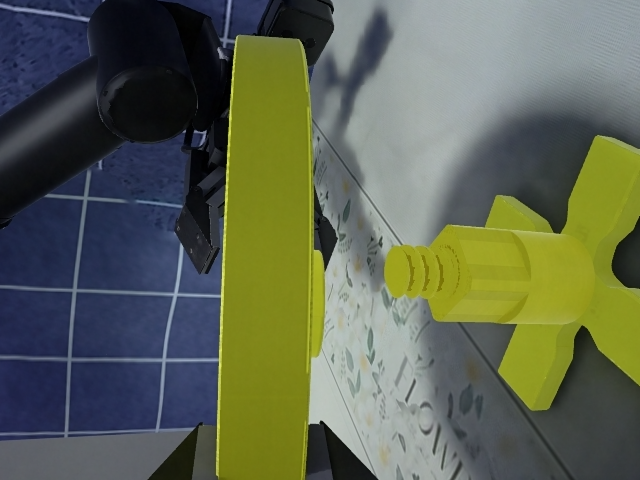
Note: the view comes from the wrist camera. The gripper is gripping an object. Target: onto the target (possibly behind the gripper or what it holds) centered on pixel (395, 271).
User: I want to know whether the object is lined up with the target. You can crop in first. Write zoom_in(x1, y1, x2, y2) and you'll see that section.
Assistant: zoom_in(180, 130, 450, 400)
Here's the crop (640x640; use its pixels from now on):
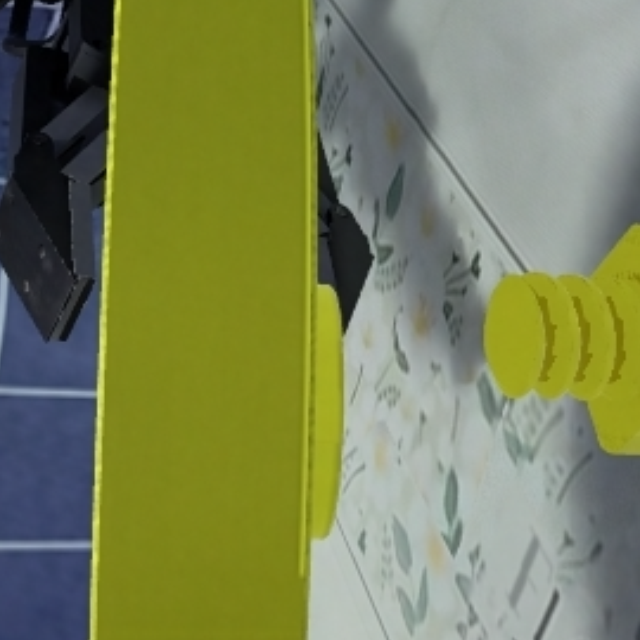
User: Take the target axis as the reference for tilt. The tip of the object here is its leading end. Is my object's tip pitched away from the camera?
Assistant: No.
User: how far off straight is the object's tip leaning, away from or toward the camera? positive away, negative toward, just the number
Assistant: -15°
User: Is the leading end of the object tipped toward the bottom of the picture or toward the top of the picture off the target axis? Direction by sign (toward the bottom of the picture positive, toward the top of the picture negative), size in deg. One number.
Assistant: -1
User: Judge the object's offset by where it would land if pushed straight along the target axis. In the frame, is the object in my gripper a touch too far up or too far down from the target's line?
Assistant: down
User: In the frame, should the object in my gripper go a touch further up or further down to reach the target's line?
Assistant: up
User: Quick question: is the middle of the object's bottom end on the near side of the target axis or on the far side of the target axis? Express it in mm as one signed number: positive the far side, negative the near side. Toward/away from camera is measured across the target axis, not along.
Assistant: 2.1
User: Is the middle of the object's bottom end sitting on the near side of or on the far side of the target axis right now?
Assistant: far side
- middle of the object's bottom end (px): [328, 411]
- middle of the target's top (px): [510, 334]
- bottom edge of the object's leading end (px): [325, 538]
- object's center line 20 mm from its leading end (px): [205, 408]
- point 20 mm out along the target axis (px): [404, 329]
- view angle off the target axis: 61°
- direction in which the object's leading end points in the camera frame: [0.99, 0.03, 0.12]
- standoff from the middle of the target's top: 32.2 mm
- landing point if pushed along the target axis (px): [502, 415]
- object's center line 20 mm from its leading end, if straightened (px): [210, 408]
